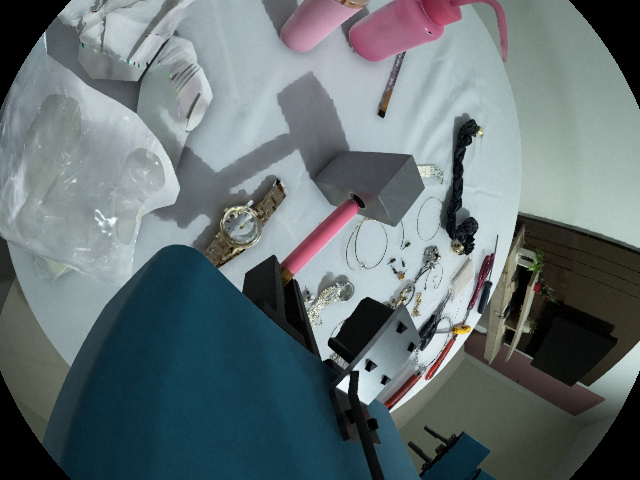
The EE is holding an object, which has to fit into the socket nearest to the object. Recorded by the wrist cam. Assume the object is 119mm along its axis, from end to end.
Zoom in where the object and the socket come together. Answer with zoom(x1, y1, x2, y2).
zoom(290, 170, 390, 270)
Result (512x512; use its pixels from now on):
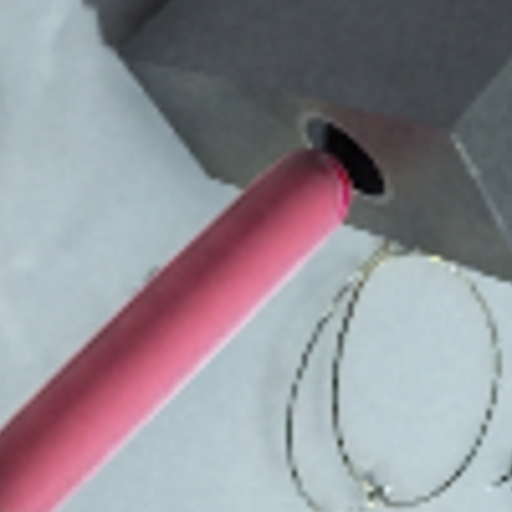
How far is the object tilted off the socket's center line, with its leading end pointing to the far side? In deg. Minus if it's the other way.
8
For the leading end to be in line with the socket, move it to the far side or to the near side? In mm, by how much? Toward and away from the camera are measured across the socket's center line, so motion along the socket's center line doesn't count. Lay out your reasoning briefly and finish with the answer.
Leading end at (336, 165), socket at (345, 158)
Gap along the axis ≈ 1.9 mm
Pushed straight in, it lands at (344, 157)
Its miss has a component of 0.5 px to the near side
Scale that way ≈ 2.58 px/mm
Offset = 0.5 / 2.58 = 0.2 mm
Answer: Far side, 0.2 mm
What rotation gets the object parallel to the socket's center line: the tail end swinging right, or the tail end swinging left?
Right
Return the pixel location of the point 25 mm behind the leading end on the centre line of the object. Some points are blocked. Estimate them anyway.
(221, 279)
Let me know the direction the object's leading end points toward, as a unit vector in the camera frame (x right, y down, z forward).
[0.68, -0.68, 0.28]
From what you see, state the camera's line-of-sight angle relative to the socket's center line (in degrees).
68 deg
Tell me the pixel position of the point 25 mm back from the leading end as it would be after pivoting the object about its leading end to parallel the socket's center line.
(224, 291)
